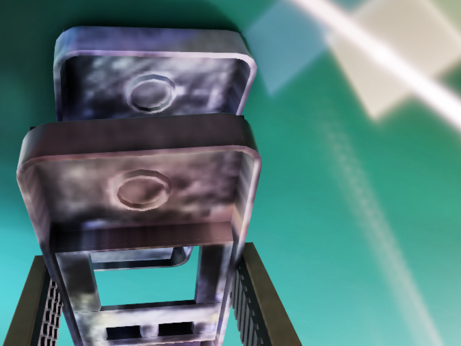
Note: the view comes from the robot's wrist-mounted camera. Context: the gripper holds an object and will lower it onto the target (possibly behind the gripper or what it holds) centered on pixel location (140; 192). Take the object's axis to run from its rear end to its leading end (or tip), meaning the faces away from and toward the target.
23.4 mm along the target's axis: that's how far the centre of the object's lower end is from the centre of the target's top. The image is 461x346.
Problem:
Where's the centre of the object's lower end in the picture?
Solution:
(145, 257)
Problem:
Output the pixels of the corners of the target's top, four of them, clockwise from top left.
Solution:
(50, 50), (265, 54), (187, 268), (66, 274)
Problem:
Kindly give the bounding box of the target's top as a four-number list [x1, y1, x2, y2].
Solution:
[50, 50, 265, 274]
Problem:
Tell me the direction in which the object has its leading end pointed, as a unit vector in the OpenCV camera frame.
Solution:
[-0.07, -0.68, 0.73]
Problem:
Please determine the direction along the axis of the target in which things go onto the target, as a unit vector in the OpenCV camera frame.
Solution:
[-0.11, -0.73, 0.67]
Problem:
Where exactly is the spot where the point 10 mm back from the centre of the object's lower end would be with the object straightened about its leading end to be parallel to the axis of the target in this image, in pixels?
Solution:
(148, 286)
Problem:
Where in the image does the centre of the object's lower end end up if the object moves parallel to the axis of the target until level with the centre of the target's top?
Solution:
(139, 197)
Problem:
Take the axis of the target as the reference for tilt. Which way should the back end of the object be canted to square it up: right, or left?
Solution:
It should be canted right.
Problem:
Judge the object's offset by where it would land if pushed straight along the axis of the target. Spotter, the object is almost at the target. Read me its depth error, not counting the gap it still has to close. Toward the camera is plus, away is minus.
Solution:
-2.7 mm
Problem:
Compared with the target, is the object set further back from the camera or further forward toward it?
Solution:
Further back
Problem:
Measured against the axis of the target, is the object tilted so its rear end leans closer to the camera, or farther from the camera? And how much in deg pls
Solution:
closer, 4.5°
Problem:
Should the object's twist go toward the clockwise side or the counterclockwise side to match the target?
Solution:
clockwise
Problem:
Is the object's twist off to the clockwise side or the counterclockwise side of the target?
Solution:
counterclockwise
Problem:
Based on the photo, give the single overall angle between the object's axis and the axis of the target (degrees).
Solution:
5.0°
